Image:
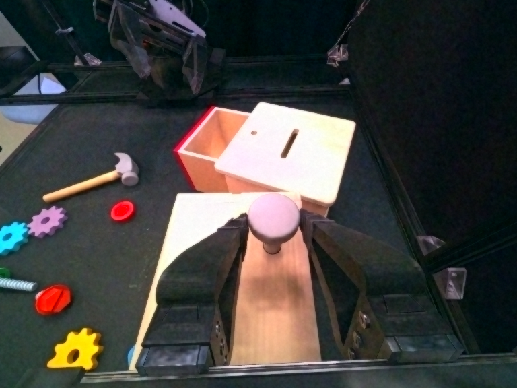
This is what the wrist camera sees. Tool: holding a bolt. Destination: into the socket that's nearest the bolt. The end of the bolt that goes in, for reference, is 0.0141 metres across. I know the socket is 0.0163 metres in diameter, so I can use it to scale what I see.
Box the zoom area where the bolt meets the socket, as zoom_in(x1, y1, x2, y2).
zoom_in(240, 190, 340, 290)
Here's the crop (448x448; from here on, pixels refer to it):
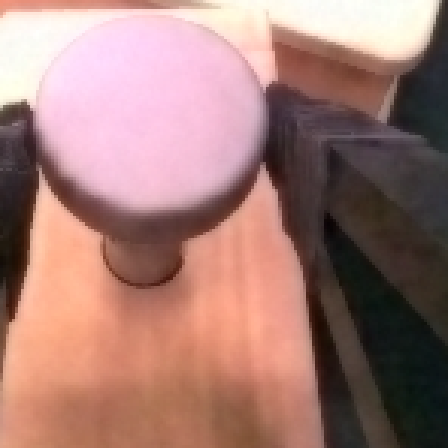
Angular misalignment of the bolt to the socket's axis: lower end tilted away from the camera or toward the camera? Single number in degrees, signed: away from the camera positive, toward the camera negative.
1
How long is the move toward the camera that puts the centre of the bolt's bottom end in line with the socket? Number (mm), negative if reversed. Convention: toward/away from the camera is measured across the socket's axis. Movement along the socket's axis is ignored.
-1.7
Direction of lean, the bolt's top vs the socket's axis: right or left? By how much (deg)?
Right, 1°
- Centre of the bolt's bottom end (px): (142, 249)
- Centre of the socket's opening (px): (143, 245)
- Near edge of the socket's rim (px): (142, 287)
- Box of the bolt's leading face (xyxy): [106, 215, 178, 284]
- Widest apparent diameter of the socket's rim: 86 px
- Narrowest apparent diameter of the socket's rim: 80 px
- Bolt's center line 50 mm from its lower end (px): (150, 124)
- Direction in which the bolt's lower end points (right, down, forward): [0.03, 0.56, 0.82]
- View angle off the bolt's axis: 21°
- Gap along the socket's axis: 2.3 mm
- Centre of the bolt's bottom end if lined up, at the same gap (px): (144, 241)
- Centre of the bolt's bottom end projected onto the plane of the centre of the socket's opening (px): (142, 253)
